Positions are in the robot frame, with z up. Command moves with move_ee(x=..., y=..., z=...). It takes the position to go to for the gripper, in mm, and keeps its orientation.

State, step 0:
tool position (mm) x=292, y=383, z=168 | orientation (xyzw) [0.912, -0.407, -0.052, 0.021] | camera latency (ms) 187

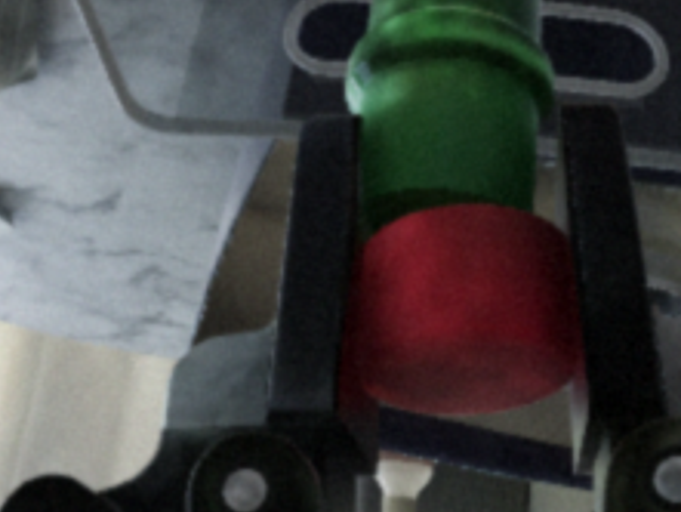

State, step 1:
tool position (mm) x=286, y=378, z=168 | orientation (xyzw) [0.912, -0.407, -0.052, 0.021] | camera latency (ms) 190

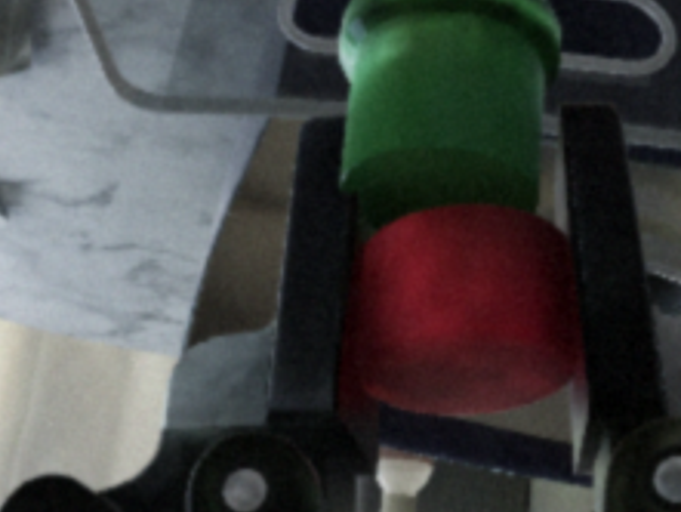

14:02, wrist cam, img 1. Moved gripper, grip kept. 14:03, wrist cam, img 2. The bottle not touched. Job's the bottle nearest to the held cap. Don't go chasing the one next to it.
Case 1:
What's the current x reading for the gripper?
286
